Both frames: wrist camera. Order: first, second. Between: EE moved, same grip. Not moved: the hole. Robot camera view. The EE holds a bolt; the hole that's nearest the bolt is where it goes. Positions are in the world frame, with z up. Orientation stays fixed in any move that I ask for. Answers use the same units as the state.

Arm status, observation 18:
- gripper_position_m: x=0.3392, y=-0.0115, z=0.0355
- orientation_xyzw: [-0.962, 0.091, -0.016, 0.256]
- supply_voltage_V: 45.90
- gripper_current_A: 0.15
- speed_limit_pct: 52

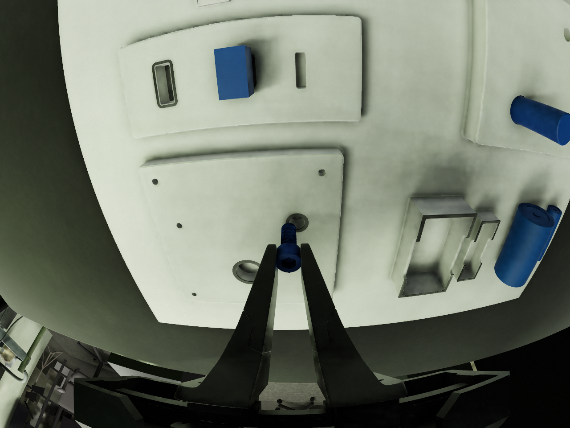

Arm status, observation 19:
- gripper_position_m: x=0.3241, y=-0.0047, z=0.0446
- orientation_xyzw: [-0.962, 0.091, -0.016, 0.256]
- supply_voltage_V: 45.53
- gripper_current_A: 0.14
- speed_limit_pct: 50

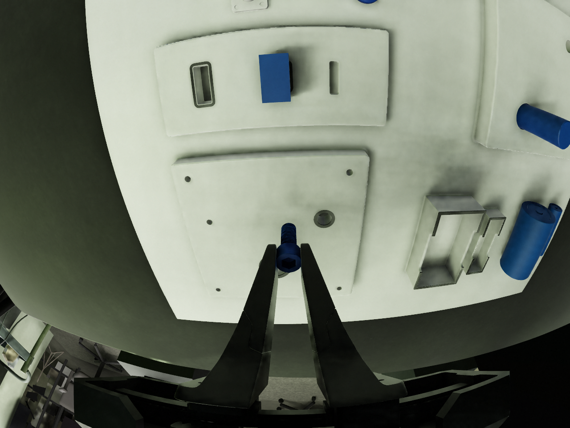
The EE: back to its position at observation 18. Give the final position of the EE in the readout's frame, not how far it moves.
x=0.3392, y=-0.0115, z=0.0355

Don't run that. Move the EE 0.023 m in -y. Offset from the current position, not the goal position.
x=0.0000, y=-0.0230, z=0.0000
